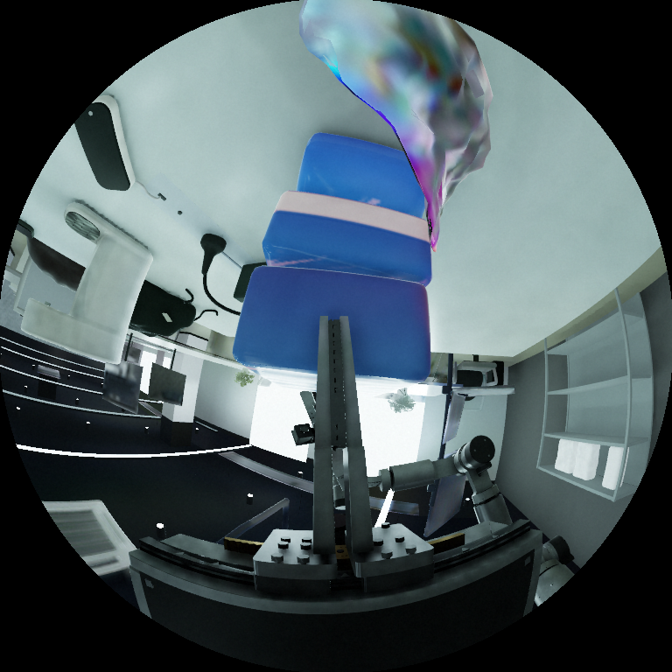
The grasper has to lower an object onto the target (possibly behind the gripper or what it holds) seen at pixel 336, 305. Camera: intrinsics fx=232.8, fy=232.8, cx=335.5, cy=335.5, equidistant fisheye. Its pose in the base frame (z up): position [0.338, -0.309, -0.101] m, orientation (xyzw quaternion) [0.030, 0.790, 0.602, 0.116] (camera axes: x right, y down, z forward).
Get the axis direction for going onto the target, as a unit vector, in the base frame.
[0.00, 0.00, -1.00]

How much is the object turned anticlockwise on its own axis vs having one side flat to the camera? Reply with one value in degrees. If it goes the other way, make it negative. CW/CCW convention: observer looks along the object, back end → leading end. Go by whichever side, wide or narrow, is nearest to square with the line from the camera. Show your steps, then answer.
Across its leading end, its midline runs from (277, 311) to (393, 323)
Square to the camera, that would run from (277, 311) to (393, 323)
So it's rolled about 0°
Final answer: 0

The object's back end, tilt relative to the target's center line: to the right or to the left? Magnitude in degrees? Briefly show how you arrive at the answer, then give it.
Leading end at (335, 317)
10 mm back along its center line: (334, 328)
If it were straight, that would be at (333, 328)
The difference has a component of 0.6 px to the right
At about 1.27 px/mm, that's 0.6 / 1.27 = 0.5 mm
Its back end leans asin(0.5 / 10) = 3° that way, so its leading end points to the left
Final answer: right, 3°

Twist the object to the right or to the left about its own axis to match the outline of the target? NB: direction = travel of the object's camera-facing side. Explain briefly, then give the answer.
Across its leading end, its midline runs from (277, 311) to (393, 323)
Matched to the target, that would run from (276, 309) to (392, 325)
So it's rolled about 4° to the left
Final answer: right

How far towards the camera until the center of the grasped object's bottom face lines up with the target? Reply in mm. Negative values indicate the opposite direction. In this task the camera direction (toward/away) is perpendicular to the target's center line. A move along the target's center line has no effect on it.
-0.6

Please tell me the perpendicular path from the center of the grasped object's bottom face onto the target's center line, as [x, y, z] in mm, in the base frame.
[0.7, 0.4, 0.0]

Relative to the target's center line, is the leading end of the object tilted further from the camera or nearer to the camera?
further

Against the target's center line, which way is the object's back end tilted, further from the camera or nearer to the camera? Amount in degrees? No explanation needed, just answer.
nearer, 4°
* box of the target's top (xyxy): [267, 253, 426, 333]
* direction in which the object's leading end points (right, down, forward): [0.09, -0.95, 0.31]
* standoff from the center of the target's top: 10.6 mm
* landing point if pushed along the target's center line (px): (337, 305)
